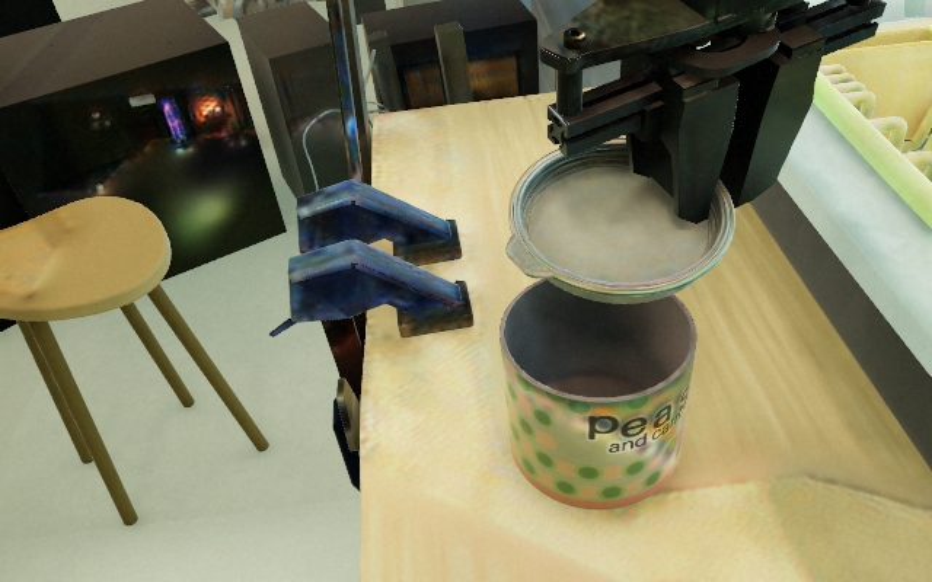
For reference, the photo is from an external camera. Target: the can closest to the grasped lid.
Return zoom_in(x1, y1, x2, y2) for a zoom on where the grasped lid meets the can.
zoom_in(430, 110, 860, 540)
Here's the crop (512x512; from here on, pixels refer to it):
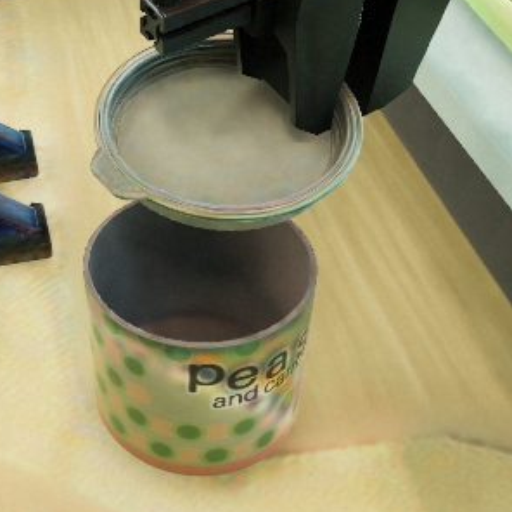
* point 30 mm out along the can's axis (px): (200, 171)
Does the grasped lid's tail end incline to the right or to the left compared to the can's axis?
right
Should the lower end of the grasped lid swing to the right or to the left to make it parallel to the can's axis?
right
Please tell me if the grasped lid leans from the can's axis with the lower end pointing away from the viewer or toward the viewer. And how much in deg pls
away, 9.8°
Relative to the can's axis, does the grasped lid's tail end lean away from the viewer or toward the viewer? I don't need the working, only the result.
toward
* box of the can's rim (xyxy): [89, 191, 309, 341]
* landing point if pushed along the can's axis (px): (218, 240)
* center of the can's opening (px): (197, 259)
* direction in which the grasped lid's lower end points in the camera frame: [0.08, 0.64, 0.76]
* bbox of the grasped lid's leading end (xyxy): [107, 65, 342, 231]
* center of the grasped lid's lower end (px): (222, 141)
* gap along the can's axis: 33.8 mm
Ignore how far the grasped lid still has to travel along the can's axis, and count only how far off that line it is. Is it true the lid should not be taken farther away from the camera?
Yes
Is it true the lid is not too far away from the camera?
No
